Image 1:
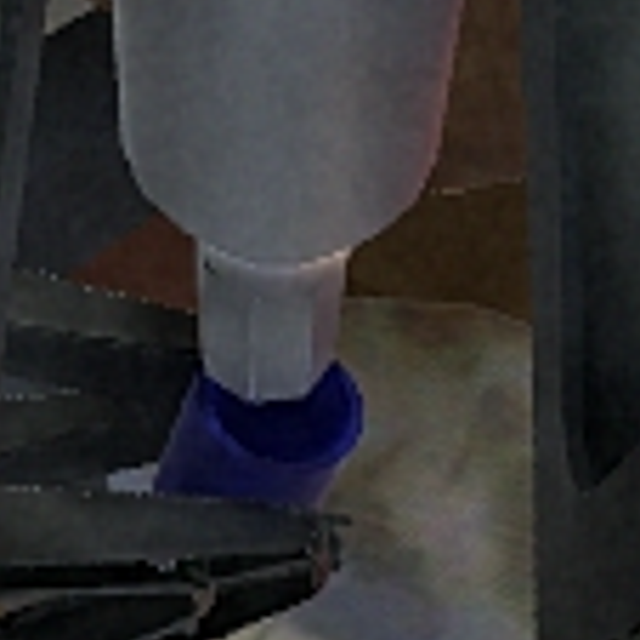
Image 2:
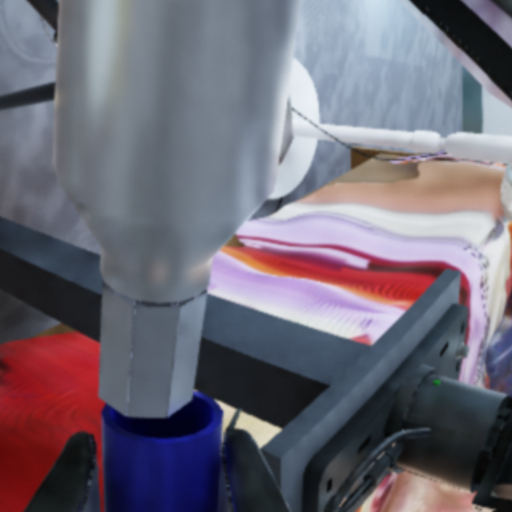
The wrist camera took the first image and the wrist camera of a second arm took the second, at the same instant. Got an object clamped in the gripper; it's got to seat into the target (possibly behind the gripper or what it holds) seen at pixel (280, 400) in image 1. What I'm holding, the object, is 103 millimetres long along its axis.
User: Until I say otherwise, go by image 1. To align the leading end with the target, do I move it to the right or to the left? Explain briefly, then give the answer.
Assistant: Leading end at (266, 344), target at (280, 400)
Gap along the axis ≈ 5.8 mm
Pushed straight in, it lands at (250, 377)
Its miss has a component of 36.8 px to the left
Scale that way ≈ 9.84 px/mm
Offset = 36.8 / 9.84 = 3.7 mm
Final answer: right
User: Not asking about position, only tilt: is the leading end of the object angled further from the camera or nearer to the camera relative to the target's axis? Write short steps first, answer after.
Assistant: Leading end at (266, 344)
30 mm back along its center line: (274, 149)
If it were straight, that would be at (361, 134)
The difference has a component of 41.4 px nearer to the camera
At about 7.84 px/mm, that's 41.4 / 7.84 = 5.3 mm
Its rear end leans asin(5.3 / 30) = 10° that way, so its leading end points further from the camera
Final answer: further
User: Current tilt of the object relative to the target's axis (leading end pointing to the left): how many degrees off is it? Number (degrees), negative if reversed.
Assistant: -12
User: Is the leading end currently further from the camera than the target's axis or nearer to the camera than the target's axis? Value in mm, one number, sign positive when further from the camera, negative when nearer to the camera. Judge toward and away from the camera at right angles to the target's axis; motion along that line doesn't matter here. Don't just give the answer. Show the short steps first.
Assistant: Image 1: leading end at (266, 344), target at (280, 400)
Image 2: leading end at (144, 386), target at (162, 412)
Let g be the gap along the axis, d the offset away from image 1's camera, and s the offset to the right in image 1
s ≈ -3.7 mm
In image 1 it looks 4.4 mm out along the axis: 0.63 g + 0.78 d + 0.02 s = 4.4
In image 2 it looks -2.6 mm across the axis (right is positive): -0.89 d + 0.45 s = -2.6
Solving: g = 5.8 mm, d = 1.1 mm
Final answer: 1.1
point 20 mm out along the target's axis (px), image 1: (341, 277)
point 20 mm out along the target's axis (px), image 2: (164, 286)
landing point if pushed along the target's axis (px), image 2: (144, 421)
